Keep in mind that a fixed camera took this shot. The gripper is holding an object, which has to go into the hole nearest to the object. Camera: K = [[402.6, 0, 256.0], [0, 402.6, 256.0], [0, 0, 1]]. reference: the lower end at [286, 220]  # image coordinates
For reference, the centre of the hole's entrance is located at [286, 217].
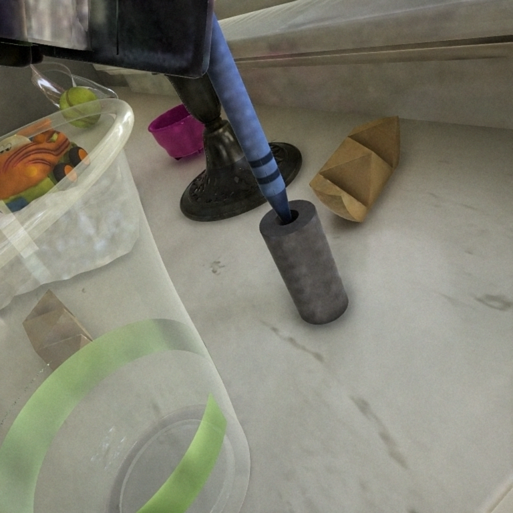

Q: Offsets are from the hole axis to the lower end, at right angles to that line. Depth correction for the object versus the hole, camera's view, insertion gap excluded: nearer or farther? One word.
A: farther

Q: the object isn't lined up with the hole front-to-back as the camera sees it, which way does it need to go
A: back, away from the camera

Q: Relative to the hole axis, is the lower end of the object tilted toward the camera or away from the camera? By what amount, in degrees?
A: Toward, 1 deg

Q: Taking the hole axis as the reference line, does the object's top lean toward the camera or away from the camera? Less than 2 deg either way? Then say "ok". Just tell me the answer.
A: ok
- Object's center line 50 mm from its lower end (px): [223, 75]
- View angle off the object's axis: 59 deg
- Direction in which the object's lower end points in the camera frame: [0.38, 0.74, 0.55]
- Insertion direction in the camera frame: [0.37, 0.73, 0.57]
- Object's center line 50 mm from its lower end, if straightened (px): [226, 74]
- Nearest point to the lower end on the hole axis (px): [284, 212]
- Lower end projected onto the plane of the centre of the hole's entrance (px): [289, 225]
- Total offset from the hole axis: 5.3 mm
